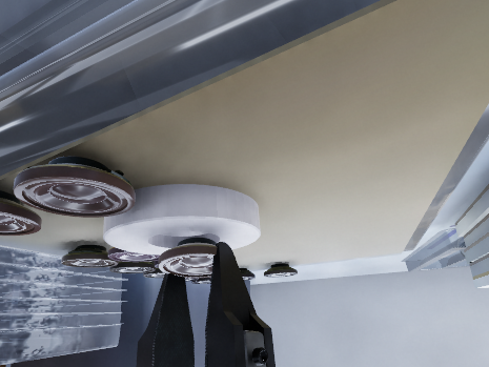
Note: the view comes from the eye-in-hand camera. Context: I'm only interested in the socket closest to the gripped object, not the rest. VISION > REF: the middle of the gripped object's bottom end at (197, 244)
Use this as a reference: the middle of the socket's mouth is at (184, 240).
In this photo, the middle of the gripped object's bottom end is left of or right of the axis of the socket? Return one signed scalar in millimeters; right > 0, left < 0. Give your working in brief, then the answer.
Leading end at (197, 244), socket at (184, 240)
Gap along the axis ≈ 3.2 mm
Pushed straight in, it lands at (197, 237)
Its miss has a component of 12.7 px right
Scale that way ≈ 2.23 px/mm
Offset = 12.7 / 2.23 = 5.7 mm
Answer: 5.7

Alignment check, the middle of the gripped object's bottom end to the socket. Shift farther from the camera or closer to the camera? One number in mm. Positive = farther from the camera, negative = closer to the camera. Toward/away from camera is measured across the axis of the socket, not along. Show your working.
Leading end at (197, 244), socket at (184, 240)
Gap along the axis ≈ 3.2 mm
Pushed straight in, it lands at (197, 237)
Its miss has a component of 3.1 px closer to the camera
Scale that way ≈ 0.53 px/mm
Offset = 3.1 / 0.53 = 5.8 mm
Answer: 5.8

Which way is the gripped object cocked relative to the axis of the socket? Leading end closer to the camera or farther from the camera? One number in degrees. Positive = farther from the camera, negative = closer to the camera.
9
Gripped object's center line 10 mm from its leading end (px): (197, 266)
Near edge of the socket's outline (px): (183, 231)
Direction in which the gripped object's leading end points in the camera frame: [-0.04, -0.91, 0.42]
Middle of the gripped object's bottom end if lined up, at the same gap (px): (184, 247)
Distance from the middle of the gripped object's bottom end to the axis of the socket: 8.1 mm
